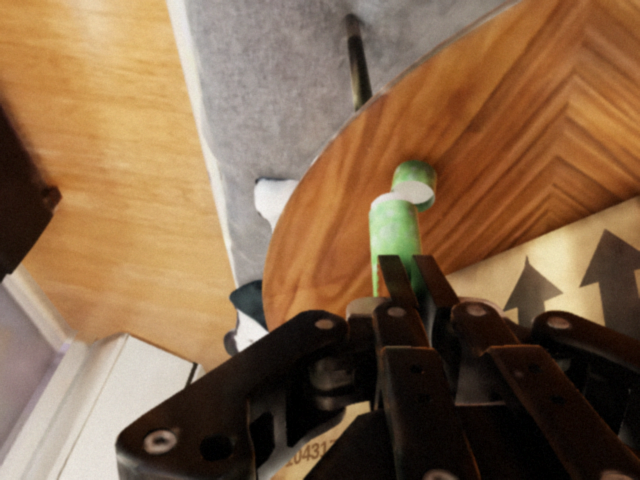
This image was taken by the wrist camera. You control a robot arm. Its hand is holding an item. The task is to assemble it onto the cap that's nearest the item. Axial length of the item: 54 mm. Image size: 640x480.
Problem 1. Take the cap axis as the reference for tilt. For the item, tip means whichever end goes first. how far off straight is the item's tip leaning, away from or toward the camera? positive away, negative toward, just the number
-10°

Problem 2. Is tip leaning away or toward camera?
toward

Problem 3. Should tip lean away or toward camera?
away

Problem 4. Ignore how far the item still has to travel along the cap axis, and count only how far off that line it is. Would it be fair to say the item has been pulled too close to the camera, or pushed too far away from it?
pulled

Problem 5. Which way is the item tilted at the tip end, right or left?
Left

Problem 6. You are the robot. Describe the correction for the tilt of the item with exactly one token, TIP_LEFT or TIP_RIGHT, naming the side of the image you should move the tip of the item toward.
TIP_RIGHT

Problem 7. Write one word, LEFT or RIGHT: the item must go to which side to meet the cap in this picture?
RIGHT

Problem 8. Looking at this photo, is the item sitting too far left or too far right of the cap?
It's sitting too far left.

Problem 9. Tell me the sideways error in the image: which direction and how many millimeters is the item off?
Left, 7.5 mm
